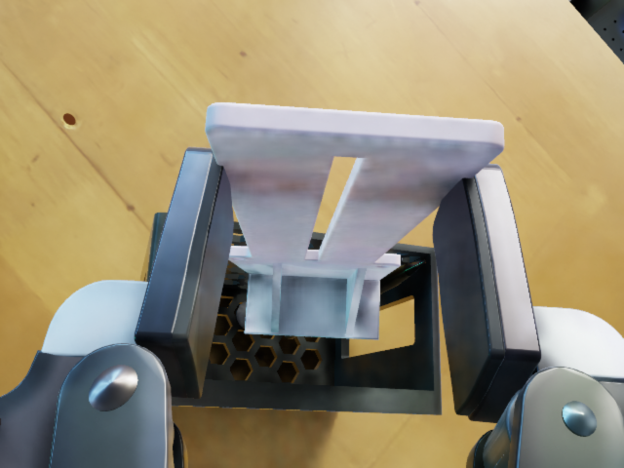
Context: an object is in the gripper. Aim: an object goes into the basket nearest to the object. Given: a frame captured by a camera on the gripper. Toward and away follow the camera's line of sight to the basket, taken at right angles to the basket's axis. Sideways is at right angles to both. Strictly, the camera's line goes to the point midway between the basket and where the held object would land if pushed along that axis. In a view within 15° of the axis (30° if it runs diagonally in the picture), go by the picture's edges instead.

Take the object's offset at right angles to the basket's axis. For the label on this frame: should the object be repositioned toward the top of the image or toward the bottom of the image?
Bottom

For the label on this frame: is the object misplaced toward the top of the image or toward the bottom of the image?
Top

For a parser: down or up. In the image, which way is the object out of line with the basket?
up

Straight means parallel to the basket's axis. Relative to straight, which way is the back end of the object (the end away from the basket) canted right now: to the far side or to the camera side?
Camera side

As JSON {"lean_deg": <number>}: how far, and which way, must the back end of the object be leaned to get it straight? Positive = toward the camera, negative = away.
{"lean_deg": -16}
